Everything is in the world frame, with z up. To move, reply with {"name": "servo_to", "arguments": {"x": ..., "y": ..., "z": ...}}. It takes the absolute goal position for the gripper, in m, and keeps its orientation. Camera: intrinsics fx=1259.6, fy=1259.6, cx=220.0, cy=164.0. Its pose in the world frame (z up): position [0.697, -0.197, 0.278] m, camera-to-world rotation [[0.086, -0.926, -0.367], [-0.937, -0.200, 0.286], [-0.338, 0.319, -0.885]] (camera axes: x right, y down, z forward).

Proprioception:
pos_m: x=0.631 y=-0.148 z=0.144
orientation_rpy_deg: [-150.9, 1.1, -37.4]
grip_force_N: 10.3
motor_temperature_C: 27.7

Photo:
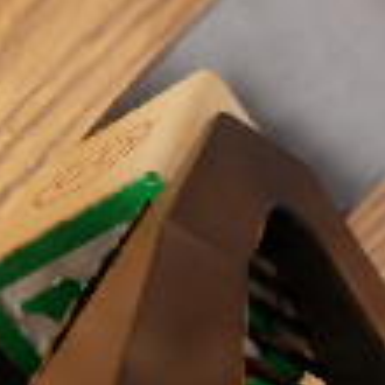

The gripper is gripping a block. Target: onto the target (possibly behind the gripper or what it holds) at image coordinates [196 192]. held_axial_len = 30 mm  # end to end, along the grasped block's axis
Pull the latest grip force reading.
10.3 N
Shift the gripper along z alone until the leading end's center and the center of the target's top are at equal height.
{"name": "servo_to", "arguments": {"x": 0.631, "y": -0.148, "z": 0.140}}
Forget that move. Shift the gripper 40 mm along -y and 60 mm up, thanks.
{"name": "servo_to", "arguments": {"x": 0.631, "y": -0.188, "z": 0.204}}
